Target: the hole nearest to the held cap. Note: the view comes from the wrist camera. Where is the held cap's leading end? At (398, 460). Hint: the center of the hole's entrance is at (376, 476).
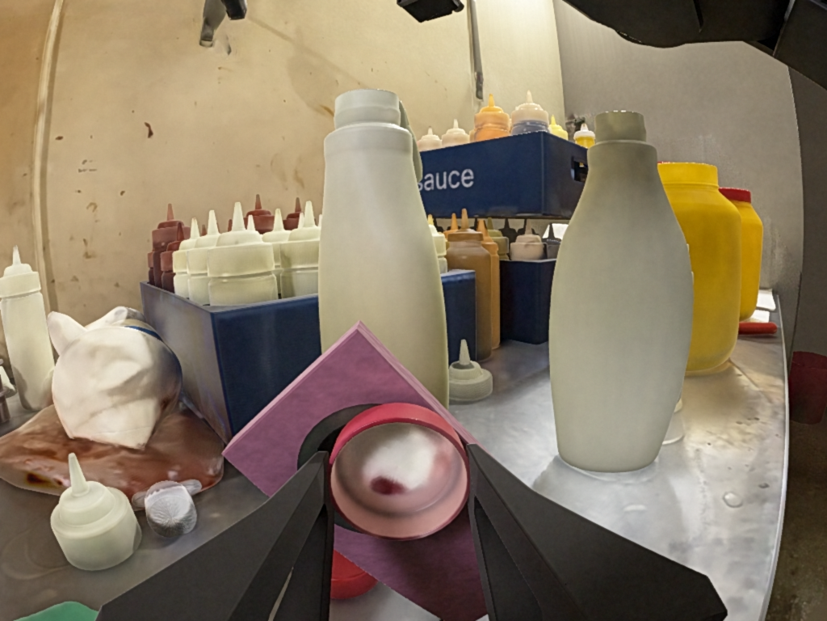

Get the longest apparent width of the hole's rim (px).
129 px

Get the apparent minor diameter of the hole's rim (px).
105 px

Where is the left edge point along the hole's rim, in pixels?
(312, 472)

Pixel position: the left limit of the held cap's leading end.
(334, 457)

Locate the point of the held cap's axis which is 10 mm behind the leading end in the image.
(398, 477)

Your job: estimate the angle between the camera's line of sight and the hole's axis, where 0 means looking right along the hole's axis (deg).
34°

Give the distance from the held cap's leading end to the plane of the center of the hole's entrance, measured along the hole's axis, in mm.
3 mm

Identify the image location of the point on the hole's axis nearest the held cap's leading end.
(375, 482)

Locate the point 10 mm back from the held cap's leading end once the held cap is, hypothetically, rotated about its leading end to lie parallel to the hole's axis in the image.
(398, 479)

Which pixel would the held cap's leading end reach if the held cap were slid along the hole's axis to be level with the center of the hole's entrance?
(398, 454)

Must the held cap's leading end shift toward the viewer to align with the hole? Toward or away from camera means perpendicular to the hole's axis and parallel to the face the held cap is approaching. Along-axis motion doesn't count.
No

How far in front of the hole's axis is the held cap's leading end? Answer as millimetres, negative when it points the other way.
8
